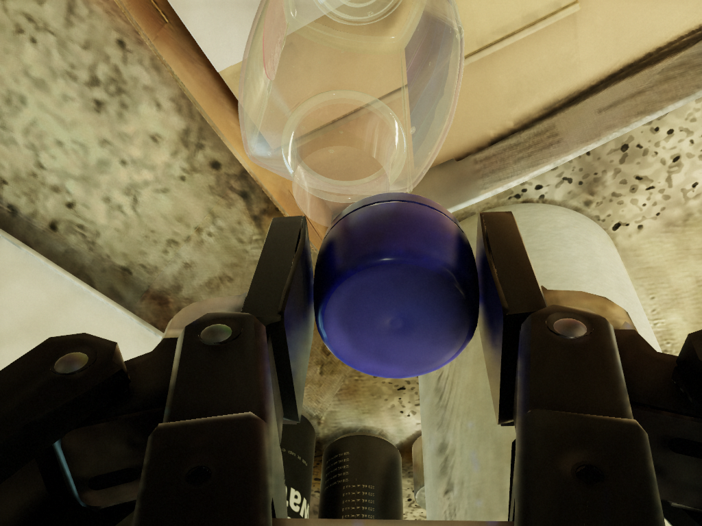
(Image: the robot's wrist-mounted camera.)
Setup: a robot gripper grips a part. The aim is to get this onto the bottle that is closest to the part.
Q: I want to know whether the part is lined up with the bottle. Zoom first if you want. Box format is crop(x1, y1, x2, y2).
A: crop(180, 70, 570, 460)
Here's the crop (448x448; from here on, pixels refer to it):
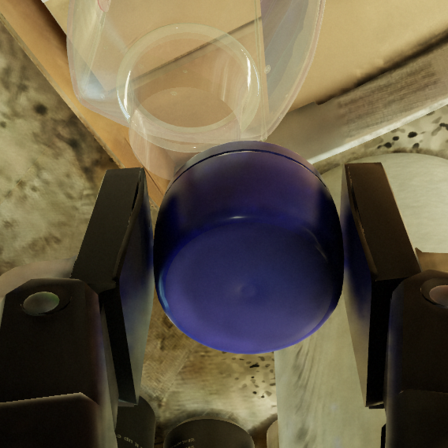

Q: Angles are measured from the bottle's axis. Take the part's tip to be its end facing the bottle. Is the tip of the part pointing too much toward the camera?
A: No

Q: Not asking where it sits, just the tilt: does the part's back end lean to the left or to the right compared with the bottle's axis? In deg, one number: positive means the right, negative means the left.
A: -0.5

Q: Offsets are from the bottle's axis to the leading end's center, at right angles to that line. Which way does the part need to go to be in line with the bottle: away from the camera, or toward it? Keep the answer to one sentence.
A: It needs to go away from the camera.

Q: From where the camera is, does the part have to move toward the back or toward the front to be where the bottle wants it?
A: back
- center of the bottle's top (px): [184, 137]
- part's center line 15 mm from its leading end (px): [247, 264]
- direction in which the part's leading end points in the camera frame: [0.04, -0.56, 0.83]
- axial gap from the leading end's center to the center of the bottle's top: 26 mm
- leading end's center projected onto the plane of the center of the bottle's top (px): [244, 134]
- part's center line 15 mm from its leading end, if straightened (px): [248, 270]
